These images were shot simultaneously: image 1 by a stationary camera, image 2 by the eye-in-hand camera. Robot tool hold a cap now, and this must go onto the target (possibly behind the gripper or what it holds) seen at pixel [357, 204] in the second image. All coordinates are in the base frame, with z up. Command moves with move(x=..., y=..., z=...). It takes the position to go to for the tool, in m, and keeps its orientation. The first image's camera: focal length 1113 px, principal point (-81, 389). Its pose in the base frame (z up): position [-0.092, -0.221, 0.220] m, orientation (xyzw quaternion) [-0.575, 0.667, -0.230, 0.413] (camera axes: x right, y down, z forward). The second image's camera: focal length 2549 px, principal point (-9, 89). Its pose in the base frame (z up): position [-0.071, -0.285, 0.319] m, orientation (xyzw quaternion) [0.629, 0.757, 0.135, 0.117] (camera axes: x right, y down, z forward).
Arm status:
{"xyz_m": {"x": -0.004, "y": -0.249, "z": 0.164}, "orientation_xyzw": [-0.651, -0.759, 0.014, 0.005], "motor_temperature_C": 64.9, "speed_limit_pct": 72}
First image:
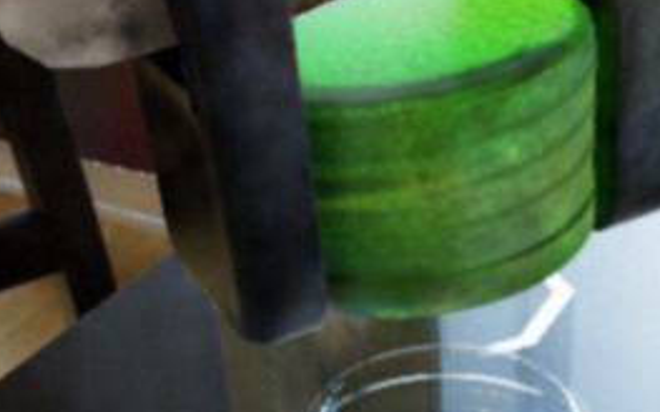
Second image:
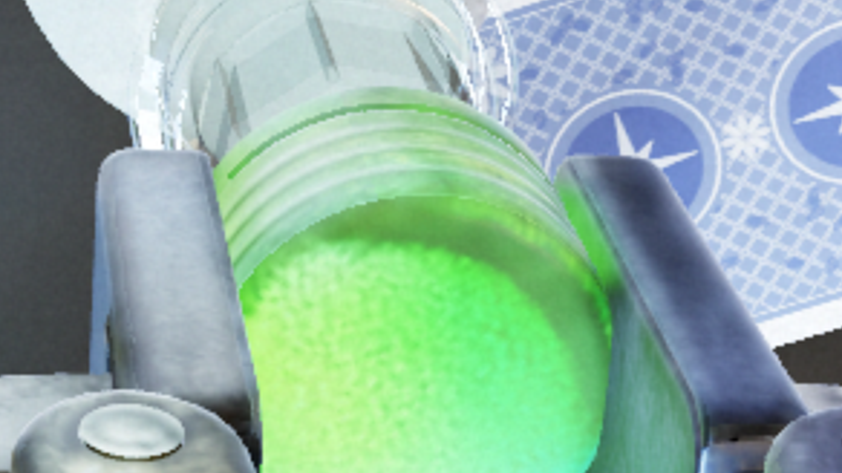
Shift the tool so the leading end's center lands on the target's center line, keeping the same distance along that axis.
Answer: move(x=-0.006, y=-0.250, z=0.164)
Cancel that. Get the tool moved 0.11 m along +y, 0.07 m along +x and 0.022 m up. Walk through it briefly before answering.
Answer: Now at {"x": -0.004, "y": -0.249, "z": 0.164}
Move by {"x": 0.070, "y": 0.110, "z": 0.022}
x: -0.004 + 0.070 = 0.066
y: -0.249 + 0.110 = -0.139
z: 0.164 + 0.022 = 0.186
Answer: move(x=0.066, y=-0.139, z=0.186)
